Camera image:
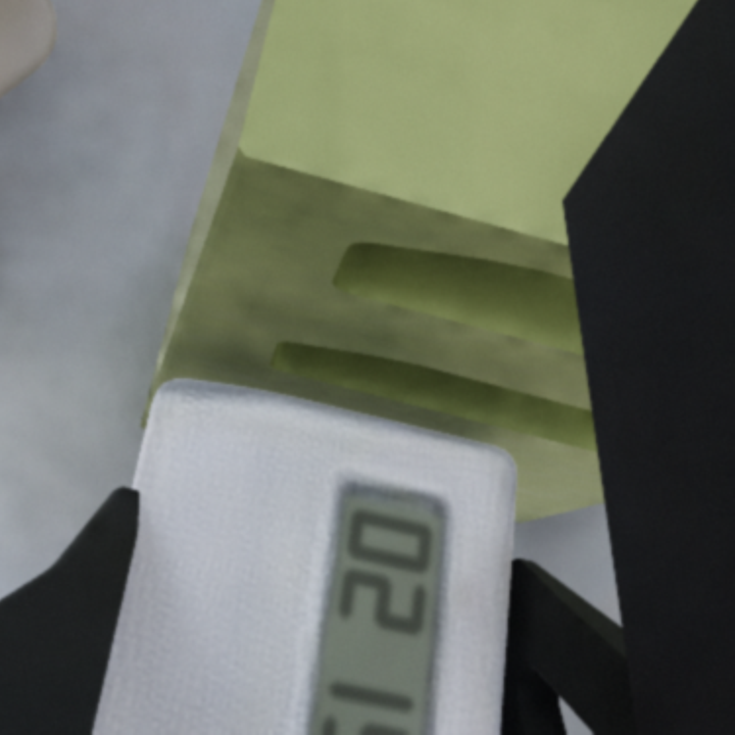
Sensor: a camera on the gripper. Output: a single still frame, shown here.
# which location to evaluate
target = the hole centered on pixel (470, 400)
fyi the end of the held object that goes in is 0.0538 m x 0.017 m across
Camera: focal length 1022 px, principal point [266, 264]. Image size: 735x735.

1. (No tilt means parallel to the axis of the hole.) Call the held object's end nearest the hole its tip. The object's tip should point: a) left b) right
b
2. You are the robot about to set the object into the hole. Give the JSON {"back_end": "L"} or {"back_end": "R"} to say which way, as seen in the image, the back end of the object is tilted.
{"back_end": "R"}
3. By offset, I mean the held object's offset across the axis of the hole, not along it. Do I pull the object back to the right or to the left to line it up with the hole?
right
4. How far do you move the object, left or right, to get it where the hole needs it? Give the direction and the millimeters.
17.7 mm right
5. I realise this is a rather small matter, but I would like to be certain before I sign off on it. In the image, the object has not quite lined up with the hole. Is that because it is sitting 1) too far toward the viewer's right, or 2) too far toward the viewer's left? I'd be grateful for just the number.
2
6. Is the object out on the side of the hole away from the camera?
Yes
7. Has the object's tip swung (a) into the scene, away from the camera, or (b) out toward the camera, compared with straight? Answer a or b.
a
